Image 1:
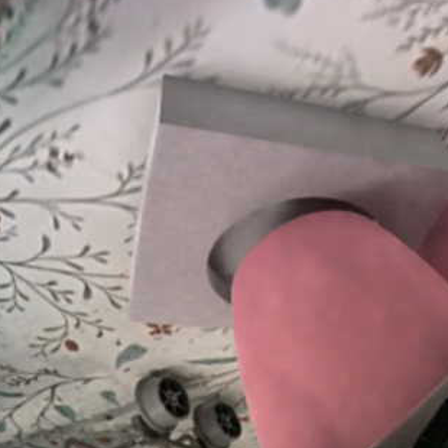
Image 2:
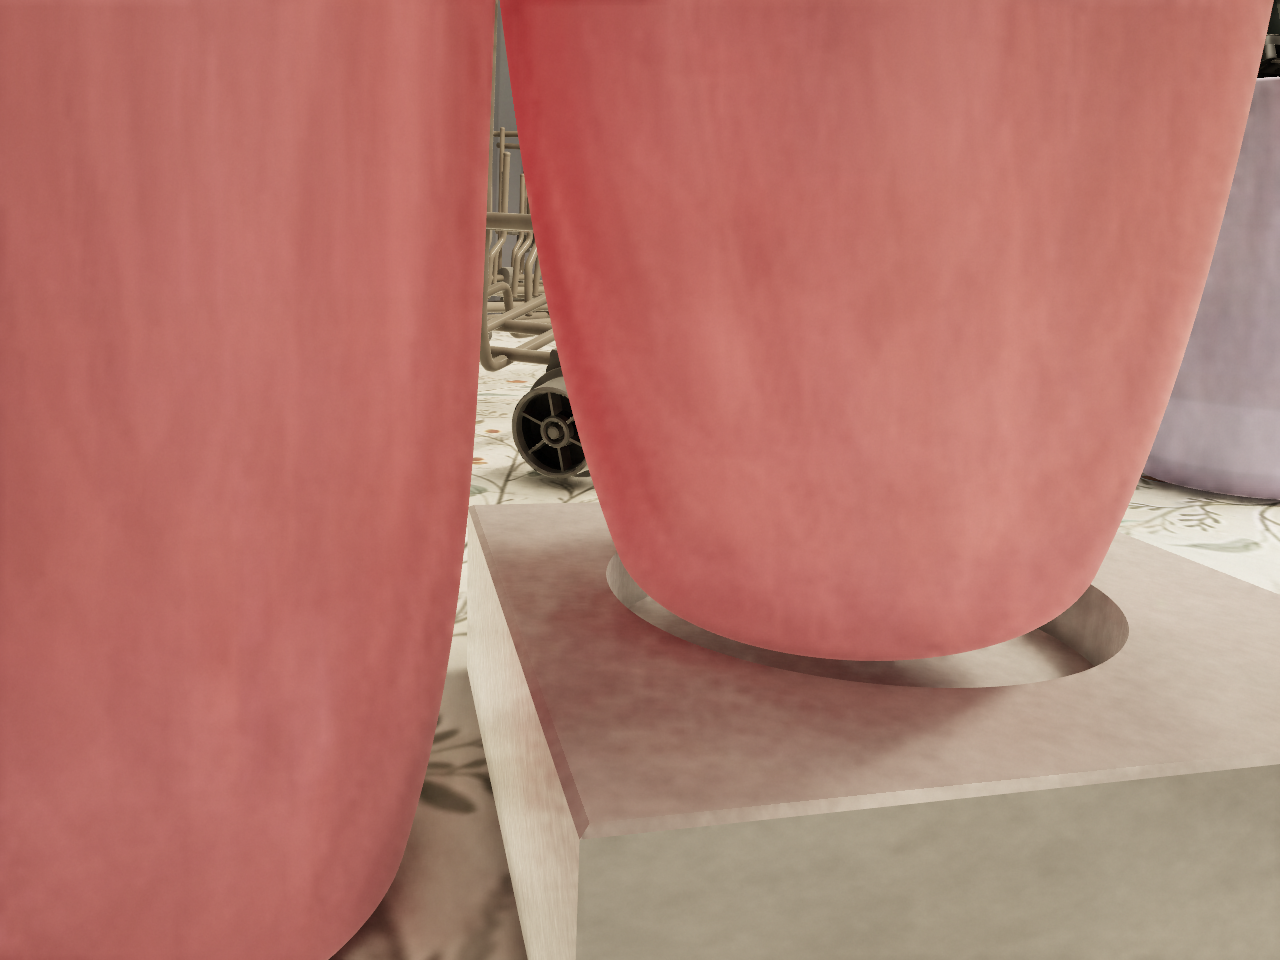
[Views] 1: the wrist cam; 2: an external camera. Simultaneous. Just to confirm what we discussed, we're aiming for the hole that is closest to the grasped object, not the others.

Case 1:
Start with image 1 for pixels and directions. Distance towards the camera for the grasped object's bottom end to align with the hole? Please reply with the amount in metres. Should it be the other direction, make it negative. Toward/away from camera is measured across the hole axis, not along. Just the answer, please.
-0.0005
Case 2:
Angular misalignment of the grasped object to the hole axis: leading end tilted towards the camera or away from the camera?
Away
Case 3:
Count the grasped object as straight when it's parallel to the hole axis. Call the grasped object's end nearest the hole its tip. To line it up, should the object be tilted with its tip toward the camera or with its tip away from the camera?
Tilt it 3° with its tip toward the camera.
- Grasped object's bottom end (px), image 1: (308, 270)
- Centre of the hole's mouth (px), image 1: (297, 263)
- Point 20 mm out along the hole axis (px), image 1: (308, 307)
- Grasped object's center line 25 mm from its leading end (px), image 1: (336, 321)
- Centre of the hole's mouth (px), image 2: (854, 581)
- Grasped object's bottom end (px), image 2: (845, 552)
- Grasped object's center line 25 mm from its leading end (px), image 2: (851, 364)
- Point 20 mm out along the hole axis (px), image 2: (868, 432)
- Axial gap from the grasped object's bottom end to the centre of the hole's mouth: 0.0046 m
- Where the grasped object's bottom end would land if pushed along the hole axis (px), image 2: (842, 587)
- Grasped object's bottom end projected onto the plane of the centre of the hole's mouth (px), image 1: (305, 260)
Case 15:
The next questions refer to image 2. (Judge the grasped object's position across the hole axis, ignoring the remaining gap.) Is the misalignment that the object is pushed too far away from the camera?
No
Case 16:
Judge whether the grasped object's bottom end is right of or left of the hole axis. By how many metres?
0.0015 m left
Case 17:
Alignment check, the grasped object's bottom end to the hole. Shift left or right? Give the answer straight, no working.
Right
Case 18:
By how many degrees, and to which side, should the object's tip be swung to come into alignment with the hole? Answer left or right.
3 degrees, left
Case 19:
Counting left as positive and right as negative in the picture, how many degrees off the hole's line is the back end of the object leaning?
3°
